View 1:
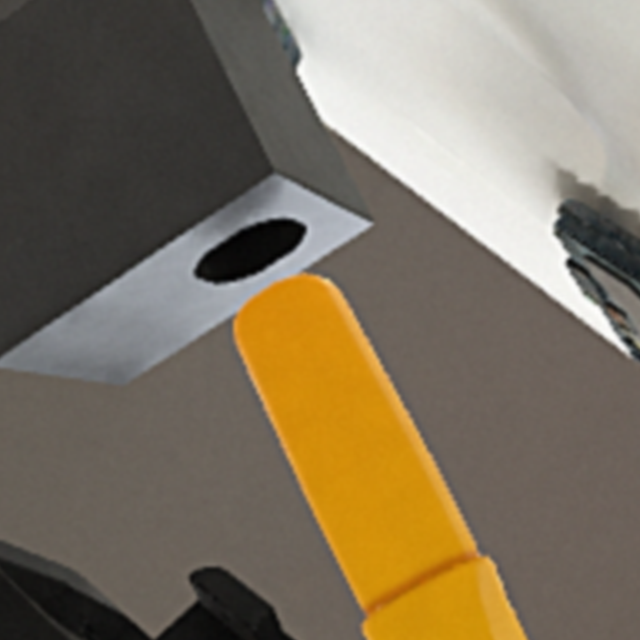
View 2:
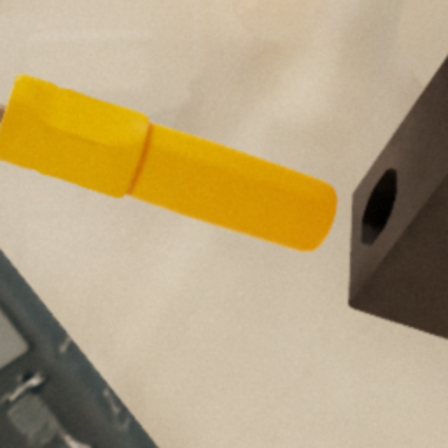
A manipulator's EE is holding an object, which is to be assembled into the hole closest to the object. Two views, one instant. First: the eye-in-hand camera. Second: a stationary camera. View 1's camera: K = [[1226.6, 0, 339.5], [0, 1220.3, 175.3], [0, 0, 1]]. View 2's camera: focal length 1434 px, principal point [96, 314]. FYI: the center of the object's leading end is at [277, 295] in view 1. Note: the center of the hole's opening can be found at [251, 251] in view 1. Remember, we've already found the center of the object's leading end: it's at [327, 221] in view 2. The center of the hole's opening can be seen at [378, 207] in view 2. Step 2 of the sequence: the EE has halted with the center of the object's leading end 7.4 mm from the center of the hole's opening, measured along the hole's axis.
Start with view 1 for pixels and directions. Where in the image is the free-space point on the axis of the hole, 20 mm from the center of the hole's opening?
[331, 422]

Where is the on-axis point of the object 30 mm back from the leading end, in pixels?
[421, 580]

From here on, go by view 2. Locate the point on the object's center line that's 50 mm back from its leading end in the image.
[11, 118]

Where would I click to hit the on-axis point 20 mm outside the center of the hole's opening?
[257, 166]

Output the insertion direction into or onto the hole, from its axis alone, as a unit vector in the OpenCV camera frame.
[0.94, 0.30, 0.15]

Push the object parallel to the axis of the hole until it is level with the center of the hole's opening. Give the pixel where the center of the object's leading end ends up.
[372, 236]

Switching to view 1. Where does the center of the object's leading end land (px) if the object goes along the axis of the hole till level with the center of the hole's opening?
[248, 233]

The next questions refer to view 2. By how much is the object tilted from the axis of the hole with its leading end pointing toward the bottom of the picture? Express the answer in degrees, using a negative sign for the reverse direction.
0

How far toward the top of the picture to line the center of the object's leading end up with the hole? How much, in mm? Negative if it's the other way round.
4

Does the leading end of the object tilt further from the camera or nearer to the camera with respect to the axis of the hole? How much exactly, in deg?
Nearer, 2°

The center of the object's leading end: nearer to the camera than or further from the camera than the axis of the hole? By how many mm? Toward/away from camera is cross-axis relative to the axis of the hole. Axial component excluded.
Nearer, 2 mm

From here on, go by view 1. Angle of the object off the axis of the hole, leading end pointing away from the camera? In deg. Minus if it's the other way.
0

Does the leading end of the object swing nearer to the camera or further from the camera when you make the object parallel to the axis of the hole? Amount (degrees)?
0°
